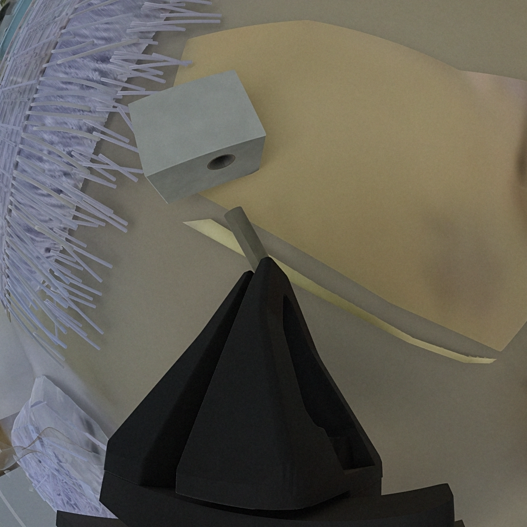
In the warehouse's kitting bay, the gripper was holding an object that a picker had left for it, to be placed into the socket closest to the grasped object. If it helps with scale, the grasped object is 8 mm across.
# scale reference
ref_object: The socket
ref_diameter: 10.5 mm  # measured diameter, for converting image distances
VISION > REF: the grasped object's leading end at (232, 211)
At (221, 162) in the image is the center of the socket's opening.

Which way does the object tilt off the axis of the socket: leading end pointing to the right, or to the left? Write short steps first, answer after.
Leading end at (232, 211)
20 mm back along its center line: (256, 255)
If it were straight, that would be at (250, 258)
The difference has a component of 7.1 px to the right
At about 2.59 px/mm, that's 7.1 / 2.59 = 2.7 mm
Its rear end leans asin(2.7 / 20) = 8° that way, so its leading end points to the left
Answer: left

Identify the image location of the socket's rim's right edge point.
(233, 157)

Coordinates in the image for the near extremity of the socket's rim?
(219, 156)

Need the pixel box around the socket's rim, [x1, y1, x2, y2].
[209, 155, 233, 169]

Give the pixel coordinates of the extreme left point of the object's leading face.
(223, 216)

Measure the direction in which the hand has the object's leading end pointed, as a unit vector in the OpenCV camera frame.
[-0.49, -0.87, 0.01]

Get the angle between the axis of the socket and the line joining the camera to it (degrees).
65°

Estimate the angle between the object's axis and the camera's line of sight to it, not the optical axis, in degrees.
77°

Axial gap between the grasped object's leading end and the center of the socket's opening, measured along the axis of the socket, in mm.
21.0 mm

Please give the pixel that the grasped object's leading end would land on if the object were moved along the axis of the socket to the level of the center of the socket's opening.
(215, 166)

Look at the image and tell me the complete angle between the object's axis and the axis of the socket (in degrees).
8°
